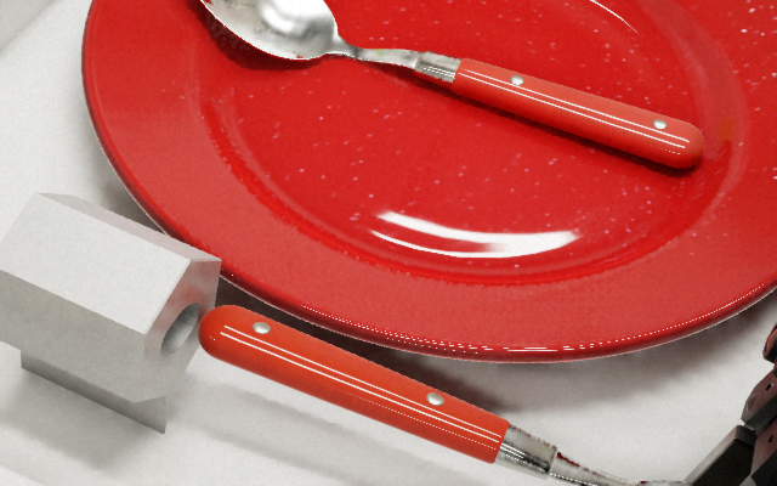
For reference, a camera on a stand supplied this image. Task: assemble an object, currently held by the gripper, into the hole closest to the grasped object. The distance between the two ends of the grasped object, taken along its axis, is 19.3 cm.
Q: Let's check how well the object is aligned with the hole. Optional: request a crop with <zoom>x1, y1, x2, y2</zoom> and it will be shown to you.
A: <zoom>60, 126, 420, 486</zoom>
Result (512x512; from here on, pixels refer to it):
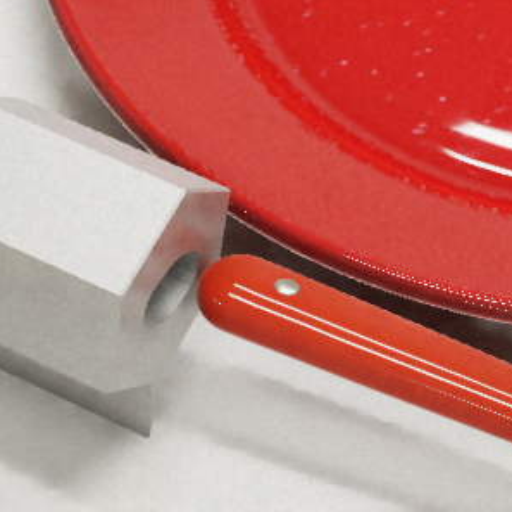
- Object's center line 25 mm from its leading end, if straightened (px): (315, 329)

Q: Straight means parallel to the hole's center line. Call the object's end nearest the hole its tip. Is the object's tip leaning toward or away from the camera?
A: It's leaning toward the camera.

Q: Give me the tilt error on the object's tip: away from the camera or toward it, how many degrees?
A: Toward the camera, 6°
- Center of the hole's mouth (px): (171, 290)
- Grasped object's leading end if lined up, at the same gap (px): (173, 290)
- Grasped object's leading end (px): (200, 277)
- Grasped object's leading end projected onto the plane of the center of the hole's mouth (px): (198, 276)

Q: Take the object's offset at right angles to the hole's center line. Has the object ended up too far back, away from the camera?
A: Yes

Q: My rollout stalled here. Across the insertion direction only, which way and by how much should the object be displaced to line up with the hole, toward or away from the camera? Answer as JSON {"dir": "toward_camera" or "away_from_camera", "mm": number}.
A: {"dir": "toward_camera", "mm": 11}

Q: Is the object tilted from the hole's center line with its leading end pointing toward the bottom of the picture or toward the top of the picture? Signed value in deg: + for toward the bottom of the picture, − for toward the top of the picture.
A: 2

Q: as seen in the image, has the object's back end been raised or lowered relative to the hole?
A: it's been raised.
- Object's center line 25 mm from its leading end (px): (320, 325)
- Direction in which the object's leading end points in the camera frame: [-0.93, -0.36, 0.12]
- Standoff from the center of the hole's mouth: 0 mm
